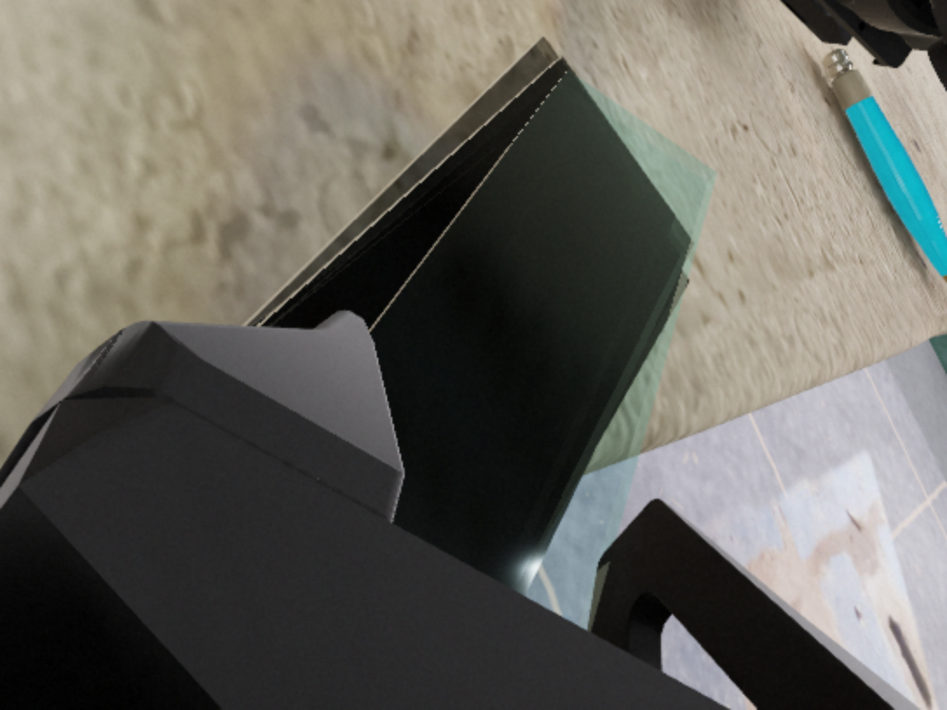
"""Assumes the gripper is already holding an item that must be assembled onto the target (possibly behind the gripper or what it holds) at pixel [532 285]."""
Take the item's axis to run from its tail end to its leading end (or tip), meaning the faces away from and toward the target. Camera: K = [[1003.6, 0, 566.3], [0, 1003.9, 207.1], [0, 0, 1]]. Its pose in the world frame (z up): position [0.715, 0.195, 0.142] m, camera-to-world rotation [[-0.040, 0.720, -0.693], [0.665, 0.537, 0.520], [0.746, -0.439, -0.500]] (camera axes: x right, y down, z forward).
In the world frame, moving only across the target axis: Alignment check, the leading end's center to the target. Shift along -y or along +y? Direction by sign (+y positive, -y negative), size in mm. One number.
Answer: 3.2

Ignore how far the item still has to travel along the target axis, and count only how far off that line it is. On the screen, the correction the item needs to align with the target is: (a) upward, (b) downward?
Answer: (a) upward

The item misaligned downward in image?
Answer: Yes

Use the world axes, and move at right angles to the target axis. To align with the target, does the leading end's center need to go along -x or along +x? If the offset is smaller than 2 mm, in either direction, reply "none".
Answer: -x

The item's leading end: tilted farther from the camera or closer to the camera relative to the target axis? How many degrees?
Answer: 1.2° farther

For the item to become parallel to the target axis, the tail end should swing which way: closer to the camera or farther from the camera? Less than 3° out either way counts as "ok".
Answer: ok

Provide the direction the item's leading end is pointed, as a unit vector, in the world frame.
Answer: [0.15, 0.20, -0.97]

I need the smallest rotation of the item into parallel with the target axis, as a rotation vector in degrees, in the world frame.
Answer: [-12, 8, 0]

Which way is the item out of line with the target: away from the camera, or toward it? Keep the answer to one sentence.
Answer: It is out of line toward the camera.

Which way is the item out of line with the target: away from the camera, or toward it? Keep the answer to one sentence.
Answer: It is out of line toward the camera.

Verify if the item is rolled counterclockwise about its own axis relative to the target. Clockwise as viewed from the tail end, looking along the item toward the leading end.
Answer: Yes

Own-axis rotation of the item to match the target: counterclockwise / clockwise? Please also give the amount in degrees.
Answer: 3.8° clockwise

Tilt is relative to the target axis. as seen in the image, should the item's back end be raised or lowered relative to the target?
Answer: it should be lowered.

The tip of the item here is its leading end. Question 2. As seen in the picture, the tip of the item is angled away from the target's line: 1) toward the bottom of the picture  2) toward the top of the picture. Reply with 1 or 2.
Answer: 1

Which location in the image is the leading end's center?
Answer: [567, 271]

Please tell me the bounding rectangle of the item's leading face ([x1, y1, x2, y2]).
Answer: [299, 80, 707, 639]

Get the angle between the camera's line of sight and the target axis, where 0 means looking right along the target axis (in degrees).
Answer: 56.1

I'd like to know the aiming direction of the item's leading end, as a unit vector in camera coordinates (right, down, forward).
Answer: [-0.59, 0.64, 0.49]

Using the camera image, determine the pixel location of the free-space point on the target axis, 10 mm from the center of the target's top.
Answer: [567, 266]

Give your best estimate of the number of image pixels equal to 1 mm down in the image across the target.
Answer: 4.7

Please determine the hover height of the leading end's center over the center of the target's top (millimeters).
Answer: 13.0

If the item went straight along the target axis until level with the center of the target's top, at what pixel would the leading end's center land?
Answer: [520, 296]

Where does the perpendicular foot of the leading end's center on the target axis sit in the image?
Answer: [578, 259]

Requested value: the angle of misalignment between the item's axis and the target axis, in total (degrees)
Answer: 14.5
